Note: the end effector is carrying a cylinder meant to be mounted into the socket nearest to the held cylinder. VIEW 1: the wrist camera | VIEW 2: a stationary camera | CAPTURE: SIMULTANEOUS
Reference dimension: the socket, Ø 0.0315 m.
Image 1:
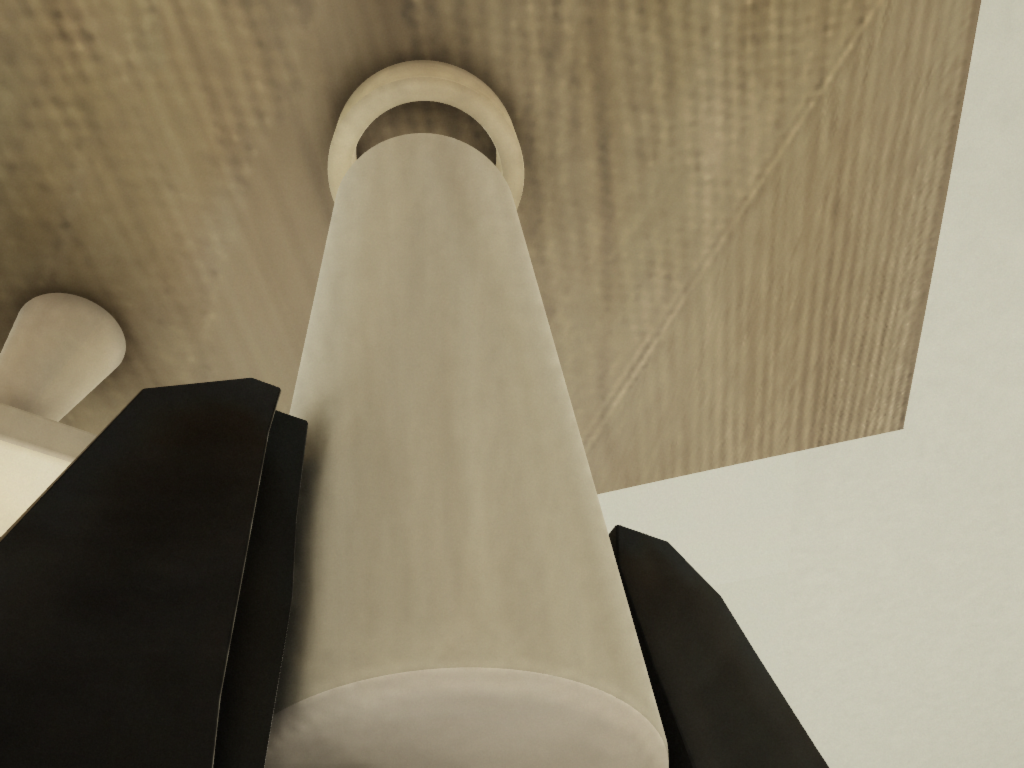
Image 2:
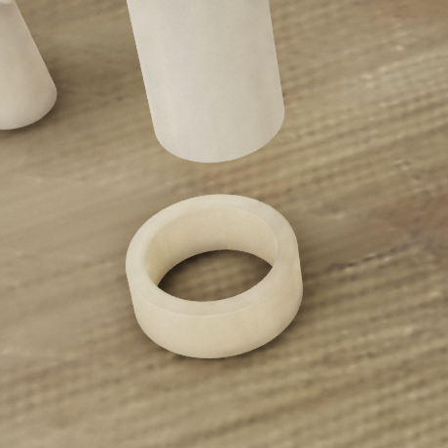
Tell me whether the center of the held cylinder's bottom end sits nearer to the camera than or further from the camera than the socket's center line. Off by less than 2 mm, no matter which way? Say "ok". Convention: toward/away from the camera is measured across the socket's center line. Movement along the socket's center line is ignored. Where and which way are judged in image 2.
ok
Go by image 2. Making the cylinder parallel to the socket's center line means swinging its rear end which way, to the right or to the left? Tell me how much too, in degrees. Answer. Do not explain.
Right, 0.9°
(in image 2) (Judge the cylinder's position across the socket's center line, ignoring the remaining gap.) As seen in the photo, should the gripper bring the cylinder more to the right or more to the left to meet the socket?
It should bring it more to the left.
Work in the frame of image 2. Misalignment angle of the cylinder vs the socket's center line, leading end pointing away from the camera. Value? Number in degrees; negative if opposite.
-0.5
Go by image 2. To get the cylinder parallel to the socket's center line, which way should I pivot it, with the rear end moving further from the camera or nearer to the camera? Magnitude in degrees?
Nearer, 0.5°
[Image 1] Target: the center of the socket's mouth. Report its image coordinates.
(427, 180)
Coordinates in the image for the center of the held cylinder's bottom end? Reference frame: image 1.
(426, 223)
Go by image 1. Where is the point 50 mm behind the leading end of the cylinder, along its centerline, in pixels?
(424, 413)
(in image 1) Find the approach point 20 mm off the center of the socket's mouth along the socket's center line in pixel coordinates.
(428, 217)
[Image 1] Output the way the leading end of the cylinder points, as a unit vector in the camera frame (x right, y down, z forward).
[-0.09, -0.59, 0.81]
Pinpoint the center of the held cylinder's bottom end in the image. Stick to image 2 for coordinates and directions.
(219, 119)
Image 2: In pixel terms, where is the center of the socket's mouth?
(210, 250)
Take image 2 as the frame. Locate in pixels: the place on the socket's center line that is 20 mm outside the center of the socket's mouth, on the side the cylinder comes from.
(199, 189)
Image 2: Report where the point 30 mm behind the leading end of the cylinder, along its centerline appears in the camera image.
(200, 11)
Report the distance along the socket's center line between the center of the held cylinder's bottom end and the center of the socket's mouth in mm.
39.5 mm
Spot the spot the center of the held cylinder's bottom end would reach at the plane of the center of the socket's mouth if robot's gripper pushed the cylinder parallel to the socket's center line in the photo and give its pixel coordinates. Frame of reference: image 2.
(238, 244)
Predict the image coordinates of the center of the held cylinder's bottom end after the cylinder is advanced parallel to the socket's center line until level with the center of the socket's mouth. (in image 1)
(425, 147)
